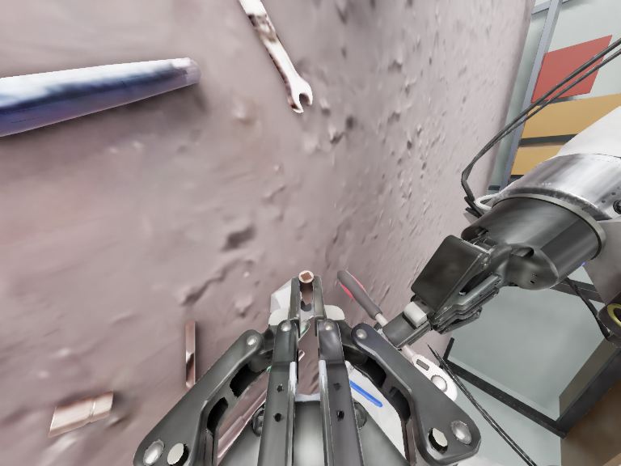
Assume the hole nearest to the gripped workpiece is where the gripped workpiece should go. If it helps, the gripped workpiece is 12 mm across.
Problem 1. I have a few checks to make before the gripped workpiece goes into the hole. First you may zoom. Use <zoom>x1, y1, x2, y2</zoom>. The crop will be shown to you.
<zoom>250, 250, 350, 350</zoom>
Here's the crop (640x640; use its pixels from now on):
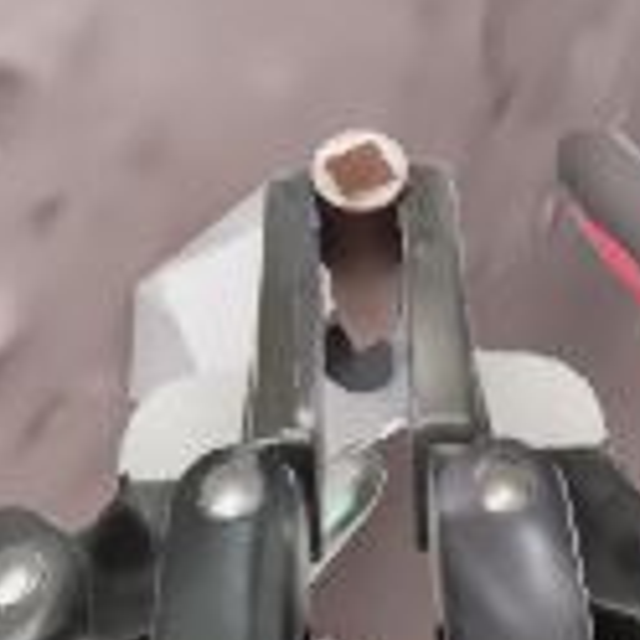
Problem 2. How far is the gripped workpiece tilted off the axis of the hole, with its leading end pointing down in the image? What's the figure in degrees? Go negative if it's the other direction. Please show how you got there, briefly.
Leading end at (366, 324)
30 mm back along its center line: (360, 189)
If it were straight, that would be at (386, 282)
The difference has a component of 97.1 px up in the image
At about 8.77 px/mm, that's 97.1 / 8.77 = 11.1 mm
Its back end leans asin(11.1 / 30) = 22° that way, so its leading end points down in the image
Answer: +22
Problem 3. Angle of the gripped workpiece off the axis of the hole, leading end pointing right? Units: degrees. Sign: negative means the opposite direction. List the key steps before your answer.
Leading end at (366, 324)
30 mm back along its center line: (360, 189)
If it were straight, that would be at (386, 282)
The difference has a component of 25.0 px left
At about 8.63 px/mm, that's 25.0 / 8.63 = 2.9 mm
Its back end leans asin(2.9 / 30) = 6° that way, so its leading end points right
Answer: +6
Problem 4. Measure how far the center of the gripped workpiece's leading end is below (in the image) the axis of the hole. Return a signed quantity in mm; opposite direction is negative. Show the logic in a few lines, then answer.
Leading end at (366, 324), hole at (362, 345)
Gap along the axis ≈ 14.9 mm
Pushed straight in, it lands at (359, 340)
Its miss has a component of 4.7 px up in the image
Scale that way ≈ 7.29 px/mm
Offset = 4.7 / 7.29 = 0.6 mm
Answer: -0.6
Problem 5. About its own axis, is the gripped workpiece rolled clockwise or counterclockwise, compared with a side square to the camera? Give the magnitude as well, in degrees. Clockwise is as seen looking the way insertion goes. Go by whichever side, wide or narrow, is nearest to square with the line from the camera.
25 degrees counterclockwise
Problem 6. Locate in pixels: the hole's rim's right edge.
(407, 345)
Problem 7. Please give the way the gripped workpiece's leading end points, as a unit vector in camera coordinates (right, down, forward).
[0.01, 0.76, 0.65]
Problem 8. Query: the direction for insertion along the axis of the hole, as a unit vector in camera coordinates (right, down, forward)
[-0.09, 0.46, 0.88]
